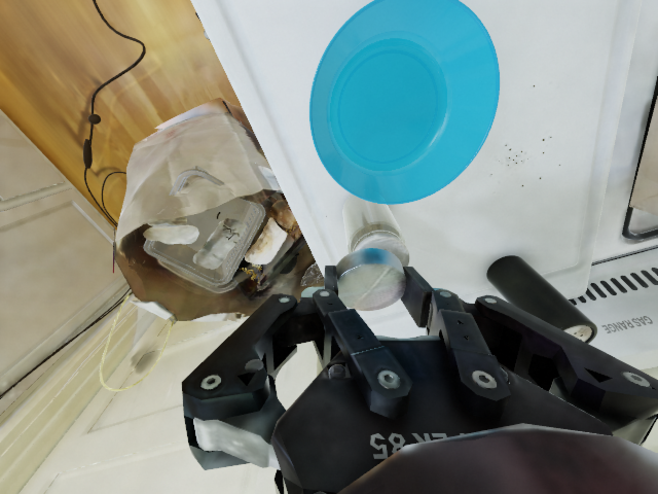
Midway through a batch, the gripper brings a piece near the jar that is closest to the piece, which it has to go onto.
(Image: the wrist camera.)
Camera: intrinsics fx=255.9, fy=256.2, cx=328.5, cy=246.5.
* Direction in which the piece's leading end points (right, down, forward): [-0.01, -0.65, 0.76]
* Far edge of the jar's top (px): (386, 283)

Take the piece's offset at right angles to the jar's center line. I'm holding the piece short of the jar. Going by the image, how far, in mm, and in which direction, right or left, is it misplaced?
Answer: 10.5 mm, left

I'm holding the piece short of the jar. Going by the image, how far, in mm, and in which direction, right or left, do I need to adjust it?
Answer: 10.5 mm, right
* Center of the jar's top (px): (381, 262)
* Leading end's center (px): (367, 273)

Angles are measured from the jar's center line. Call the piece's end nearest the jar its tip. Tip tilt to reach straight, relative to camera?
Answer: 9° away from the camera.
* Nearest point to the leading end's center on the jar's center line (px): (383, 269)
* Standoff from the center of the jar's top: 7.8 mm
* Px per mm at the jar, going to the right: 1.5
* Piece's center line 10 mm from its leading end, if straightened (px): (369, 283)
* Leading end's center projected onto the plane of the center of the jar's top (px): (366, 266)
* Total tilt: 9°
